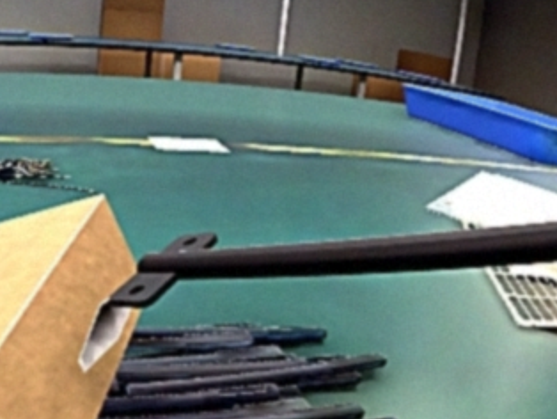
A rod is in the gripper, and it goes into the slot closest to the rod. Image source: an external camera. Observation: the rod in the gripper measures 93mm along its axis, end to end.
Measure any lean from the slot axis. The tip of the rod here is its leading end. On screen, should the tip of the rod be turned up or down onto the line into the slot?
down
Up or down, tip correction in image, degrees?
Down 8°
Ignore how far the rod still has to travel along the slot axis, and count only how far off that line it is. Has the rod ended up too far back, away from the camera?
No
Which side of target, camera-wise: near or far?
Near.
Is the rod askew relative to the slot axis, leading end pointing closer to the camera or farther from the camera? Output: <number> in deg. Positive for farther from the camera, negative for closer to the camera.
20
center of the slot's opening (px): [109, 321]
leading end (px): [145, 266]
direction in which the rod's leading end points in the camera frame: [-0.76, 0.09, 0.64]
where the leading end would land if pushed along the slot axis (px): [90, 277]
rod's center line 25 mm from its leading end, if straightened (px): [320, 229]
